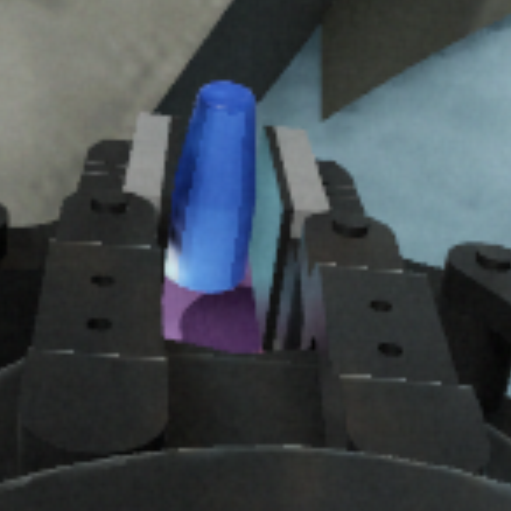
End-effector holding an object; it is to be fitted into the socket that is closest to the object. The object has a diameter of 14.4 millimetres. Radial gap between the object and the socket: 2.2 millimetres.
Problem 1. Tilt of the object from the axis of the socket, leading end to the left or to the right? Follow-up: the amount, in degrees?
16° left
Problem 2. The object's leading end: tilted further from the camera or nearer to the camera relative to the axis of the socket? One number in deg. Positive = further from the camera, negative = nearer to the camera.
-2
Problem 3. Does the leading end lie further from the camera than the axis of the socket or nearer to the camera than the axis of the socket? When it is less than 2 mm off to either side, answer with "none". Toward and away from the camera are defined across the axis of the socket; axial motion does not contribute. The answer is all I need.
none
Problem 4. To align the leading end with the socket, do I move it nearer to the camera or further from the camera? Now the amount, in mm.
0.4 mm nearer
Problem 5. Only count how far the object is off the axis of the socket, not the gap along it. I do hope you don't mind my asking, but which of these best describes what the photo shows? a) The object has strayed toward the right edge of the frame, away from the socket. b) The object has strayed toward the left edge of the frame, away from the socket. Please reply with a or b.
b
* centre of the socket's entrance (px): [231, 320]
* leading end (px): [204, 267]
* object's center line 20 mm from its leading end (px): [217, 167]
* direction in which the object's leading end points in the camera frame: [-0.10, 0.80, 0.59]
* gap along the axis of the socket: 12.7 mm
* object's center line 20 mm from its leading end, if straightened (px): [184, 172]
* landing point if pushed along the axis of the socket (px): [215, 322]
